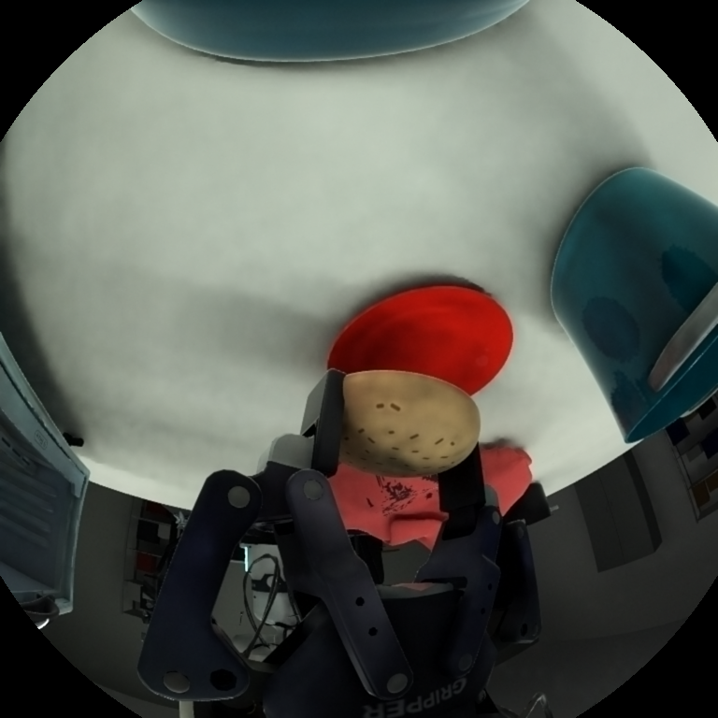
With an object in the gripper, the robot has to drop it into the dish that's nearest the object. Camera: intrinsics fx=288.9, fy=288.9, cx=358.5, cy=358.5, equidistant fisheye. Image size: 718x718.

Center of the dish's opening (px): (424,369)
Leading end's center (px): (396,413)
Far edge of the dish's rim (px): (431,409)
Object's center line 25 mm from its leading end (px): (390,471)
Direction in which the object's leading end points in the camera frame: [0.15, -0.80, 0.58]
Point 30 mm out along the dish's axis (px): (438,419)
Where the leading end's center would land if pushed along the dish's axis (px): (386,358)
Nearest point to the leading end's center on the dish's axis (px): (439,420)
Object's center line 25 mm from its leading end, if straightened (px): (406,469)

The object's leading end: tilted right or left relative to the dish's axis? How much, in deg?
Right, 14°

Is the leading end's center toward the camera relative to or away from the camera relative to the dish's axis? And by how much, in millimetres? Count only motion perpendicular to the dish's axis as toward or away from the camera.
Toward, 15.7 mm

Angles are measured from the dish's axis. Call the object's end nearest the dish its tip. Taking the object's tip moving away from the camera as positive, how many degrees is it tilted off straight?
-2°
